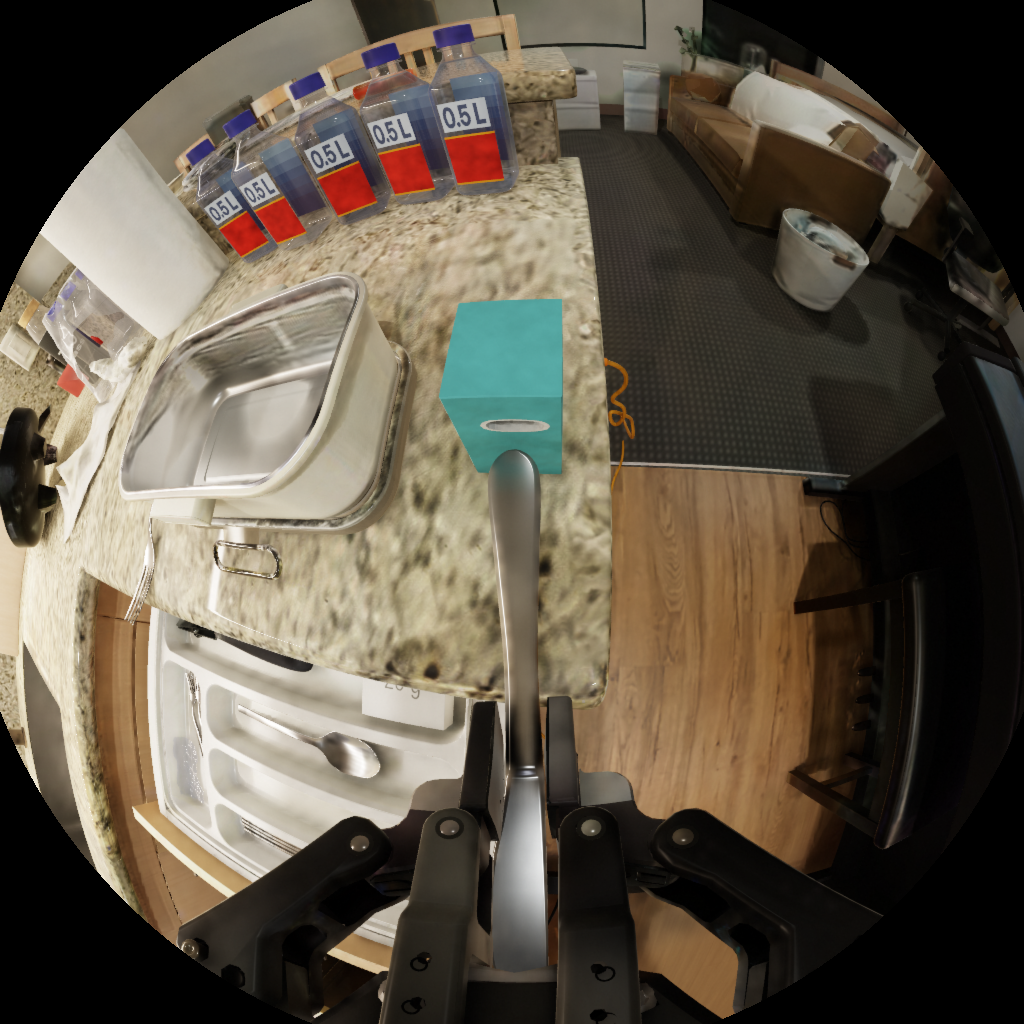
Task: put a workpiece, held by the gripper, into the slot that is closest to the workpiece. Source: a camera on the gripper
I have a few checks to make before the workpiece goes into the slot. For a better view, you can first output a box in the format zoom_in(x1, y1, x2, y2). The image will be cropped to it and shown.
zoom_in(420, 390, 690, 660)
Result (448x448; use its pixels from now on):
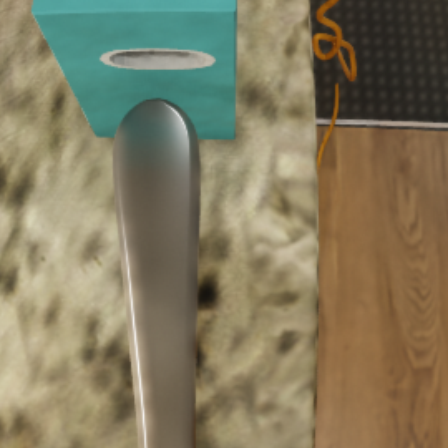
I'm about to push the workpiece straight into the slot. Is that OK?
Not yet. Tilt the workpiece's tail end 5° left and 9° away from the camera, pivoting on its leading end. Shift the workpiece 9 mm towards the camera. Then push it straight in.
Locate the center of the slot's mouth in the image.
(157, 59)
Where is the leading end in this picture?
(154, 100)
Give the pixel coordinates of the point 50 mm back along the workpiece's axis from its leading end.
(160, 313)
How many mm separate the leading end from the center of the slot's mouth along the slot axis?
6 mm
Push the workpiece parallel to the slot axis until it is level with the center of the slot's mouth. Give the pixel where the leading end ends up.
(155, 77)
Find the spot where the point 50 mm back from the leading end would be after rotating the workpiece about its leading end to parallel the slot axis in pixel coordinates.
(137, 319)
